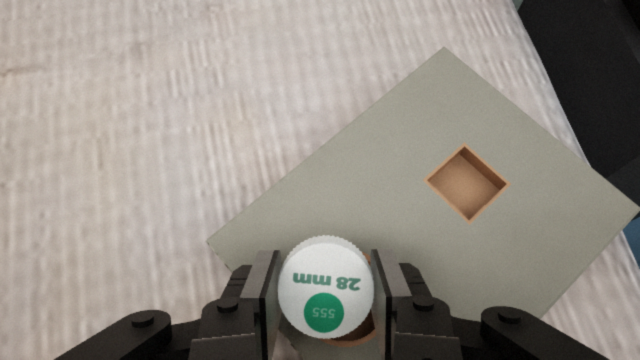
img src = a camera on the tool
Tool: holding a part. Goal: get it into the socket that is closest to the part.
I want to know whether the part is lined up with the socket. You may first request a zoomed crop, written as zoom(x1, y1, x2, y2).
zoom(190, 120, 430, 360)
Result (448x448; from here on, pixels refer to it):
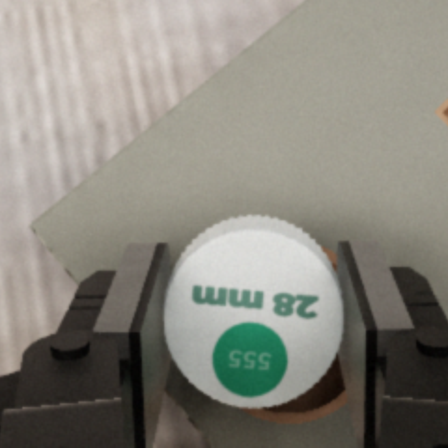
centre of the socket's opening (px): (288, 328)
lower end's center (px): (253, 300)
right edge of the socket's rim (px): (369, 327)
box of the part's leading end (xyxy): [168, 214, 339, 385]
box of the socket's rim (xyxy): [208, 248, 369, 412]
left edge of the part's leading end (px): (167, 300)
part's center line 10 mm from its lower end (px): (253, 312)
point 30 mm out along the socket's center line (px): (294, 301)
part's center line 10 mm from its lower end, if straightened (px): (253, 289)
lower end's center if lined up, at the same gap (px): (291, 314)
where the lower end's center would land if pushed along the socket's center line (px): (253, 314)

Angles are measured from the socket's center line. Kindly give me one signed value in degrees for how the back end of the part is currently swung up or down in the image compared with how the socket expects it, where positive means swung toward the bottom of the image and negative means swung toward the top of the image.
+22°

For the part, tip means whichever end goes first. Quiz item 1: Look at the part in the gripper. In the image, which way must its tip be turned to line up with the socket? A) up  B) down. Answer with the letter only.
B

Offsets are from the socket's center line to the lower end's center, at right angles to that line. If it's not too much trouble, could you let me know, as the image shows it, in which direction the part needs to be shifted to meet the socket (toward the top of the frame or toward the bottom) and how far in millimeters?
Toward the bottom of the frame, 3 mm

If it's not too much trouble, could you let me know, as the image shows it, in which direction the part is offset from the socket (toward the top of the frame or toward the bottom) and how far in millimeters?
Toward the top of the frame, 3 mm
